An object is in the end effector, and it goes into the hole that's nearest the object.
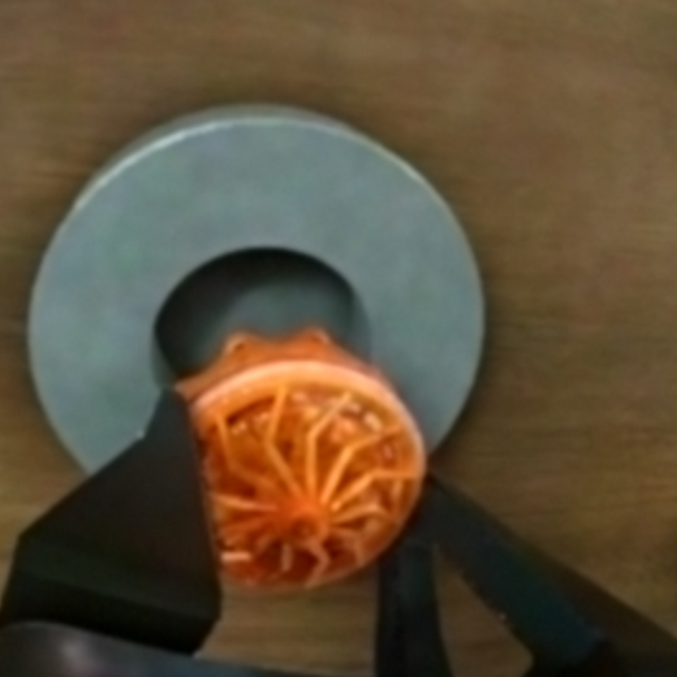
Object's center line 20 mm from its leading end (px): (292, 480)
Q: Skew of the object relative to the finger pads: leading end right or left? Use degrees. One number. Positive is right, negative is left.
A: 0
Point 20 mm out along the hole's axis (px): (271, 395)
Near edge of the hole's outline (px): (239, 249)
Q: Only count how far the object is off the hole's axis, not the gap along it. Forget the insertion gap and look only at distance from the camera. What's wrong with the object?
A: Too far from the camera.
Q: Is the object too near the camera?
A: No
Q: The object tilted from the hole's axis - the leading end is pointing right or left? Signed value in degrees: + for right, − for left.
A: 0
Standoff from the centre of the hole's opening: 19.3 mm
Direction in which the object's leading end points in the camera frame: [-0.15, -0.32, 0.94]
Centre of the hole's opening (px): (262, 354)
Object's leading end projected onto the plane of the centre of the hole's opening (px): (270, 388)
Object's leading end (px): (279, 429)
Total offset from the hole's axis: 9.4 mm
